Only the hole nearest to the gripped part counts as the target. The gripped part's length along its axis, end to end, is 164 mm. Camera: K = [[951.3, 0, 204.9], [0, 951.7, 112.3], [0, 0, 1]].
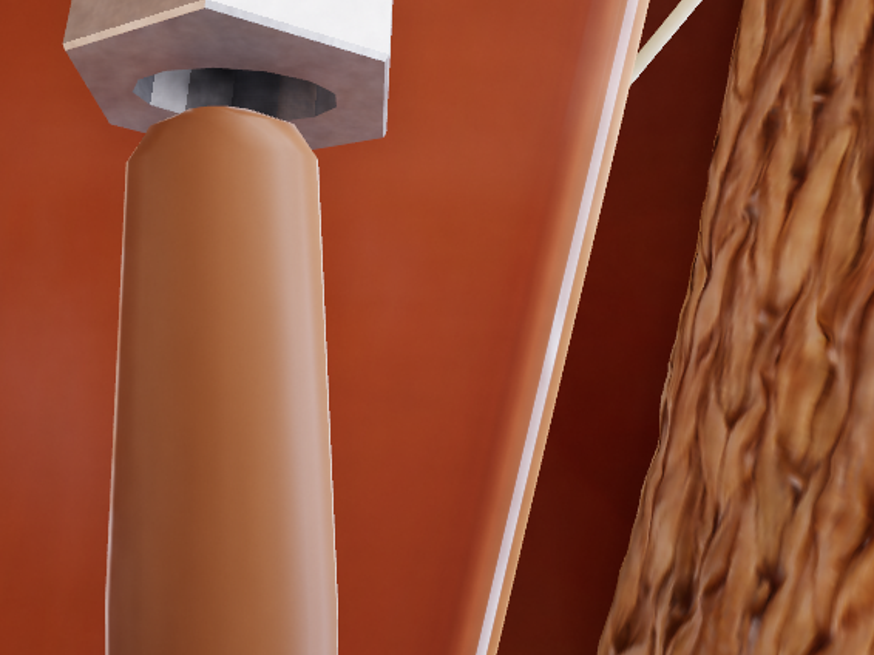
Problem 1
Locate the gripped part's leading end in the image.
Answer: (220, 118)
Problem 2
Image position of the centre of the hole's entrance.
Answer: (232, 96)
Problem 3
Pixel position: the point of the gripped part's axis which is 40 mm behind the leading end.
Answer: (218, 617)
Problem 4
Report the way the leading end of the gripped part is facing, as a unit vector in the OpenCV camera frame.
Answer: [0.01, -0.98, 0.20]
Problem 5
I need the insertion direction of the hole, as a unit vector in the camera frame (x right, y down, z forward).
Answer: [0.12, -0.91, 0.40]
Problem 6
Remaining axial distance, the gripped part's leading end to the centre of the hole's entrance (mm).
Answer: 3.8 mm
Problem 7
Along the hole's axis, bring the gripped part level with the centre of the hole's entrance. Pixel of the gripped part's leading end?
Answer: (225, 79)
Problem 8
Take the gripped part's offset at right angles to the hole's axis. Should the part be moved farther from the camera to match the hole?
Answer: Yes
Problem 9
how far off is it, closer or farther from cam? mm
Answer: closer, 3.4 mm
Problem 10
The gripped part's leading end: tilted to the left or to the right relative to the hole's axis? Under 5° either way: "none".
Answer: left
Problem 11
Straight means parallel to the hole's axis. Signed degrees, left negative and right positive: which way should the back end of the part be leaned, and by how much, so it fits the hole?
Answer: -7°
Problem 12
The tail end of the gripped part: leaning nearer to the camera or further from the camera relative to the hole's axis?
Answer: further
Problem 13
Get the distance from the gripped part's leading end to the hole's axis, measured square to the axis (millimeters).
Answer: 3.5 mm
